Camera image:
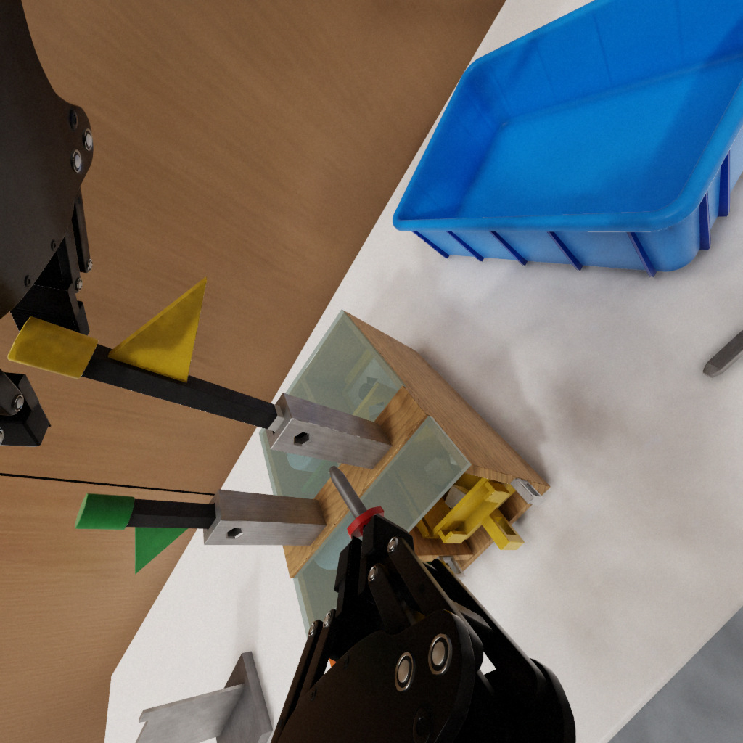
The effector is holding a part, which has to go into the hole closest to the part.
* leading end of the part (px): [331, 467]
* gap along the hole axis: 20 mm
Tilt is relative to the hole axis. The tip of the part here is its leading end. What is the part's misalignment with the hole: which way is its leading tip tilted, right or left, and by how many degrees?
Left, 9 degrees
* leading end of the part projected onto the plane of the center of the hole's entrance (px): [318, 436]
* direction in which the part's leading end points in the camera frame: [-0.55, -0.62, 0.56]
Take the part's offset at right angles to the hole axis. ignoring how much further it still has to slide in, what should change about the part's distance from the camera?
make it closer
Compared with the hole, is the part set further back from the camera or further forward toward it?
Further back
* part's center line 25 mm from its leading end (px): [361, 515]
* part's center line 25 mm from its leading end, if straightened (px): [351, 515]
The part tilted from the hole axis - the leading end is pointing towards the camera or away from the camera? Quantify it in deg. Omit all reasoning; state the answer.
towards, 11°
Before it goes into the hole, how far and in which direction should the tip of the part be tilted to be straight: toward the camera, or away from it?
11° away from the camera
